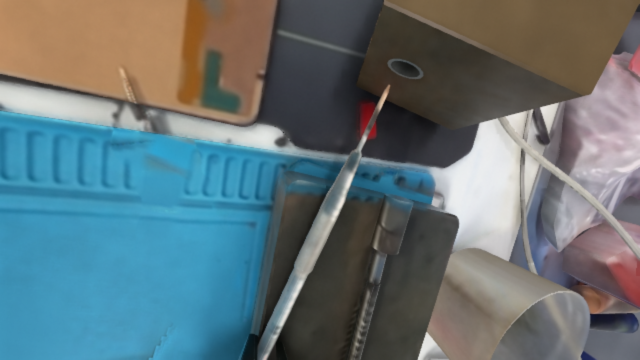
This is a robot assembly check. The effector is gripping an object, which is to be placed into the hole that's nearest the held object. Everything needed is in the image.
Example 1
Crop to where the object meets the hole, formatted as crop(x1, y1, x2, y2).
crop(320, 30, 460, 170)
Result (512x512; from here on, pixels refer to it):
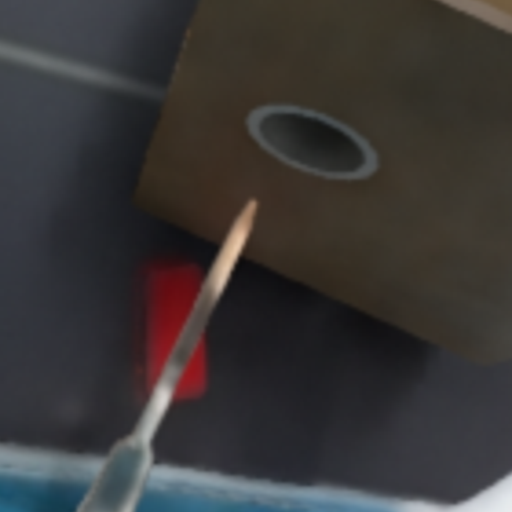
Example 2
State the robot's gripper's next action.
Swing the object's tail end 4° to the near side, pivoting on its leading end. Shift the object 2.4 mm right and 3.9 mm to the near side. Then slide it straight in.
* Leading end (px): (254, 200)
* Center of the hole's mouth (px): (311, 143)
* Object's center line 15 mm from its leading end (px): (181, 354)
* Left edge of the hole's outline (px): (259, 122)
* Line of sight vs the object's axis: 75°
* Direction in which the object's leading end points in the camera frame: [0.41, -0.90, -0.15]
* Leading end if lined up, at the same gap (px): (286, 195)
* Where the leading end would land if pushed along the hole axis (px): (277, 150)
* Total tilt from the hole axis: 4°
